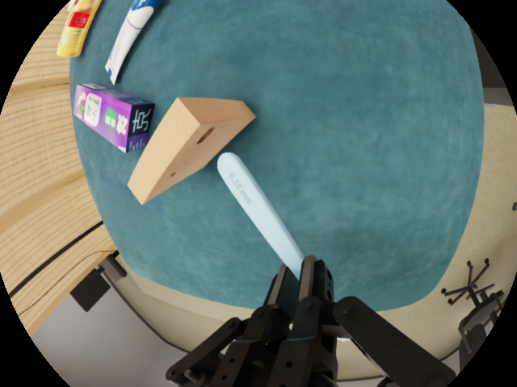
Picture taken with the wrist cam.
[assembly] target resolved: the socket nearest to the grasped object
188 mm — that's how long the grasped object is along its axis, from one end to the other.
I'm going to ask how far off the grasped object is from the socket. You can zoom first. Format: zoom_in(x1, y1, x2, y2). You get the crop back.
zoom_in(160, 120, 290, 250)
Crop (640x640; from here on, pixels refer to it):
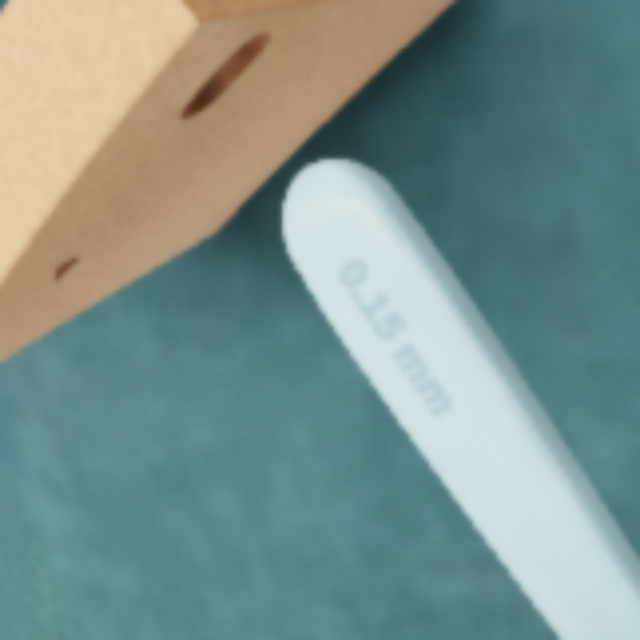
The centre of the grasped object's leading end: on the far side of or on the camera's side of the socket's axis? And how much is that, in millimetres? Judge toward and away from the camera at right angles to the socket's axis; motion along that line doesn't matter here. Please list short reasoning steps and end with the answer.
Leading end at [306, 167], socket at [225, 76]
Gap along the axis ≈ 16.4 mm
Pushed straight in, it lands at [218, 62]
Its miss has a component of 15.7 px towards the camera
Scale that way ≈ 2.2 px/mm
Offset = 15.7 / 2.2 = 7.1 mm
Answer: 7.1 mm to the camera's side
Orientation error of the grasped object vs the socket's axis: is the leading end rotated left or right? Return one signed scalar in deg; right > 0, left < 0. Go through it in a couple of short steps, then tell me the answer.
Leading end at [306, 167]
50 mm back along its center line: [539, 524]
If it were straight, that would be at [580, 494]
The difference has a component of 50.5 px left
At about 8.33 px/mm, that's 50.5 / 8.33 = 6.1 mm
Its tail end leans asin(6.1 / 50) = 7° that way, so its leading end points right
Answer: 7
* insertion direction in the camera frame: [-0.63, -0.76, -0.16]
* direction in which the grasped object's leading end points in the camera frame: [-0.54, -0.83, -0.15]
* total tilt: 7°
